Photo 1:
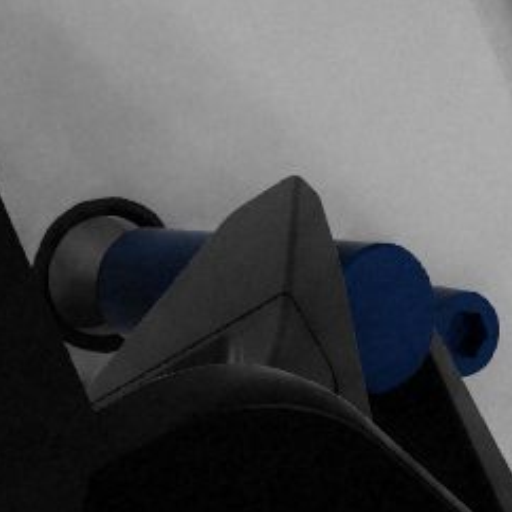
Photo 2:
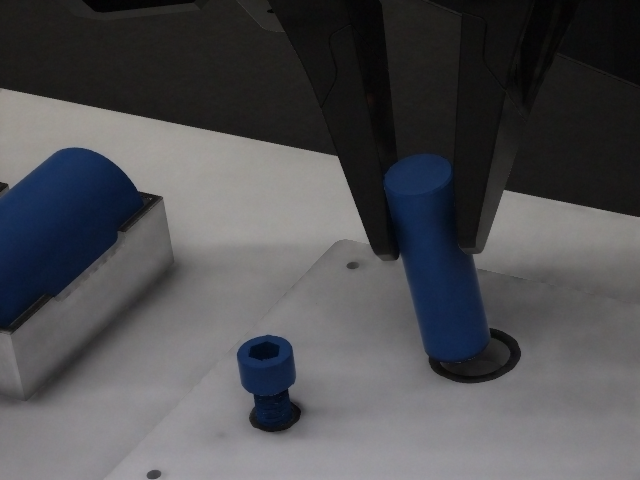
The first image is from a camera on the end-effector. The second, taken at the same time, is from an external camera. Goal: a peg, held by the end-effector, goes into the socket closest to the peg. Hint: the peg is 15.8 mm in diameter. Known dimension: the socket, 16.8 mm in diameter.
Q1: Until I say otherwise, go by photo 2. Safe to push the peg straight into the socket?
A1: No. Swing the peg's back end 6 degrees to the right and 5 degrees away from the viewer, pivoting on its leading end. Move the peg 4 mm to the right and 1 mm away from the viewer. Then guide it straight in.
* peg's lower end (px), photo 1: (144, 284)
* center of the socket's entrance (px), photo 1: (106, 276)
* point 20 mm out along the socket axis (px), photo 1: (164, 291)
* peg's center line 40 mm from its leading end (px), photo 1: (328, 310)
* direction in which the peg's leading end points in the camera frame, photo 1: [-0.59, 0.00, 0.81]
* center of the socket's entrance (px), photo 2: (474, 354)
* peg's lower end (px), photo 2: (457, 341)
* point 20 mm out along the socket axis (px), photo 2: (467, 284)
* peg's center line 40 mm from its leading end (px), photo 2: (425, 207)
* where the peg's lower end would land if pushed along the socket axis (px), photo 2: (458, 358)
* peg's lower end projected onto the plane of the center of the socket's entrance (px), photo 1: (131, 280)
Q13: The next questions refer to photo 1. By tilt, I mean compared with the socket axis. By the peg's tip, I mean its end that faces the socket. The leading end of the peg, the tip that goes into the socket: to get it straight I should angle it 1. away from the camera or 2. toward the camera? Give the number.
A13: 1
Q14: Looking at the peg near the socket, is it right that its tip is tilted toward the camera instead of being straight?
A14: Yes
